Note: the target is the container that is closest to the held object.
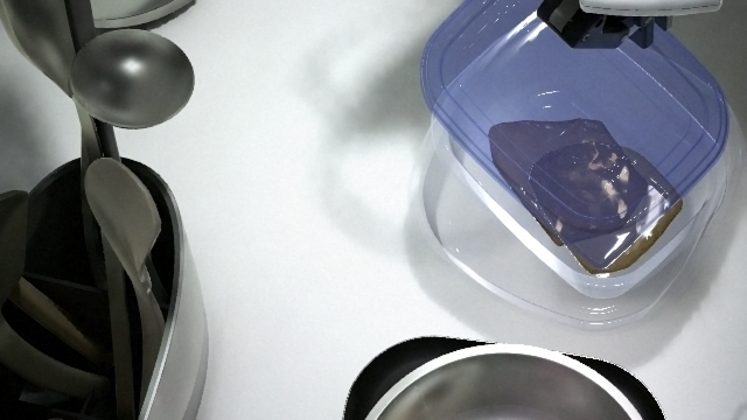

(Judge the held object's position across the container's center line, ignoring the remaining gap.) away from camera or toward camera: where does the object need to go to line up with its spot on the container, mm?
toward camera, 24.0 mm

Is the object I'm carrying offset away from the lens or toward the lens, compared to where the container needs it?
It's offset away from the lens.

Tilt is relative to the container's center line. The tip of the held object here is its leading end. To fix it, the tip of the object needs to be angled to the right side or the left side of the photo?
It needs to be angled to the left side.

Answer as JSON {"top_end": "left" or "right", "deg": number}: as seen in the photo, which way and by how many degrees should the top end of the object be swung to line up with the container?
{"top_end": "right", "deg": 4}

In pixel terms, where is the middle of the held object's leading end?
(572, 96)

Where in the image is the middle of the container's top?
(577, 149)

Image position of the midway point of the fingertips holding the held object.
(644, 25)

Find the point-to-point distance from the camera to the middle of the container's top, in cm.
125.5 cm

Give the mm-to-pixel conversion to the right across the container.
1.9

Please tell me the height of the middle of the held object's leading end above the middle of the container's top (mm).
15.6

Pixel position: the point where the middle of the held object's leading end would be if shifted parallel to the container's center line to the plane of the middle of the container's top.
(572, 107)

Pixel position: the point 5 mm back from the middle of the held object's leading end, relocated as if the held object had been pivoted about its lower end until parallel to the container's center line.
(572, 92)
